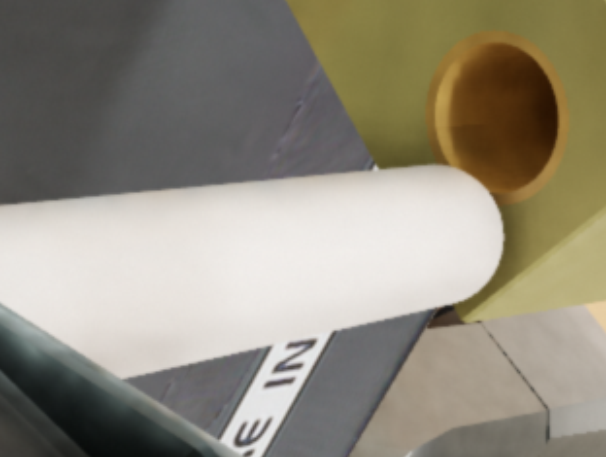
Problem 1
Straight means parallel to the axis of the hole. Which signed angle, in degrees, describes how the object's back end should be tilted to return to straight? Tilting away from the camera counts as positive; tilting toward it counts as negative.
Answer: +16.7°
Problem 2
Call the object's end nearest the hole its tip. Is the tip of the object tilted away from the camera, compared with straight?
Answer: Yes
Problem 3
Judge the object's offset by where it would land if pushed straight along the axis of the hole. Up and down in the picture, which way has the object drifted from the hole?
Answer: Down
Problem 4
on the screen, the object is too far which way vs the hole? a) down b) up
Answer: a
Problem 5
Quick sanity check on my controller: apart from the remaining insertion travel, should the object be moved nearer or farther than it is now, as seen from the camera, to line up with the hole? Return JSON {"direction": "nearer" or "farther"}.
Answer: {"direction": "nearer"}
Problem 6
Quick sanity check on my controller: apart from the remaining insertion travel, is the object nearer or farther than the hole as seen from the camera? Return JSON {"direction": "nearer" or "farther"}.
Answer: {"direction": "farther"}
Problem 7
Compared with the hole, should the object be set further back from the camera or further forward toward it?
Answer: Further forward
